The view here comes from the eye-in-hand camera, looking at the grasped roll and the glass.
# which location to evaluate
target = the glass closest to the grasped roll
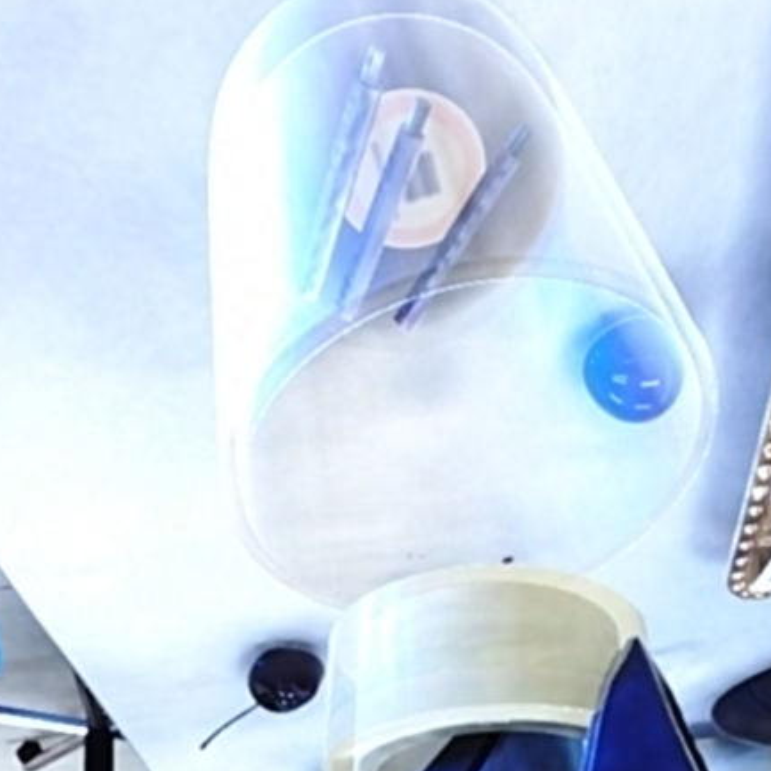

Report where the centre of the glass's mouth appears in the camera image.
(483, 486)

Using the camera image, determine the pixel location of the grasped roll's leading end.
(490, 649)

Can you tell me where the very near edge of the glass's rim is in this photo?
(434, 288)

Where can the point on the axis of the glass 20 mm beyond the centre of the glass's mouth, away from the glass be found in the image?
(512, 586)

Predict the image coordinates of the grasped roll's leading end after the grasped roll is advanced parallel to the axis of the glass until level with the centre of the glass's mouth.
(440, 457)

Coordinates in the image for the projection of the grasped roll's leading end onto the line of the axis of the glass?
(536, 668)

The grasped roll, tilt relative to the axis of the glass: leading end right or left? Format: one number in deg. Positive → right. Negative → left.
11

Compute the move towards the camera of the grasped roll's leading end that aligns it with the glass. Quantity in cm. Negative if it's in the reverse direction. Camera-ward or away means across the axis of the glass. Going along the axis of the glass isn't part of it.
-0.90

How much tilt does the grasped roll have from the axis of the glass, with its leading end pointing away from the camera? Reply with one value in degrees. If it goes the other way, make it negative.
-1

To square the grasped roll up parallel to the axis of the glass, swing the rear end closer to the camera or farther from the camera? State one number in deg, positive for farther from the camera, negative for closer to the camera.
-1
